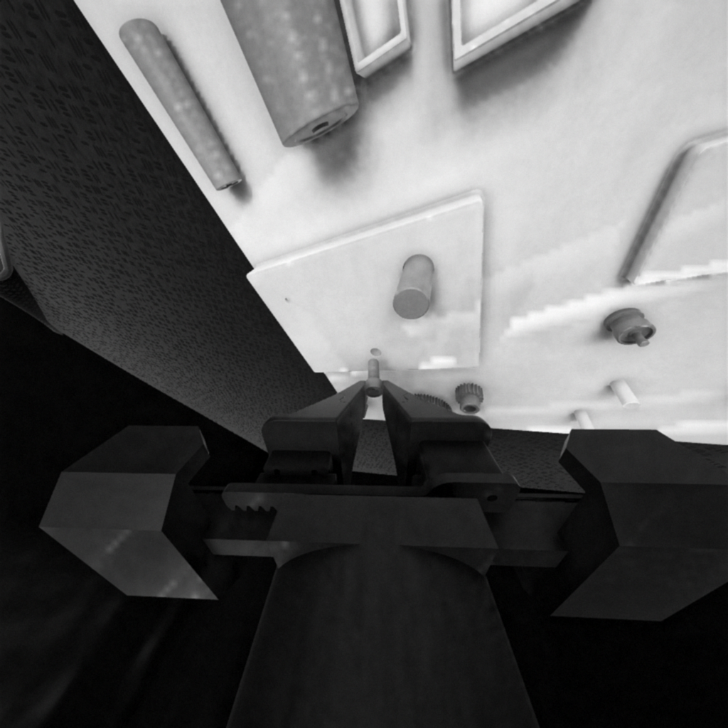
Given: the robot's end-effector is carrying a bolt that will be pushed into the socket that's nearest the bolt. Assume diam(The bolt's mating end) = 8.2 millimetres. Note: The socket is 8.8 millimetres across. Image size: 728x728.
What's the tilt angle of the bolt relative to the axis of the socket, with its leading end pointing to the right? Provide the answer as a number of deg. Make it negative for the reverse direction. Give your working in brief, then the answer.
Leading end at (373, 362)
20 mm back along its center line: (373, 382)
If it were straight, that would be at (366, 382)
The difference has a component of 6.7 px to the right
At about 1.42 px/mm, that's 6.7 / 1.42 = 4.7 mm
Its tail end leans asin(4.7 / 20) = 14° that way, so its leading end points to the left
Answer: -14

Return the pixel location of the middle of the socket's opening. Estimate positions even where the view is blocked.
(375, 352)

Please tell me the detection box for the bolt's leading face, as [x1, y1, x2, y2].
[368, 358, 378, 365]

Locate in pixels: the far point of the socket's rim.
(374, 356)

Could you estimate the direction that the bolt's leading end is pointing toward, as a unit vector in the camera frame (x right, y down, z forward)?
[0.02, -0.73, 0.69]

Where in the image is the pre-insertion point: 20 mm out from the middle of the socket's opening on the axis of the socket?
(369, 370)

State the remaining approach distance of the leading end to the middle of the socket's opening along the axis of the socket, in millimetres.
12.9 mm

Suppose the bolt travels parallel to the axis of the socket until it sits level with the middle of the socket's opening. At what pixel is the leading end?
(377, 350)

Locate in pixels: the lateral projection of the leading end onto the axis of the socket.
(372, 363)
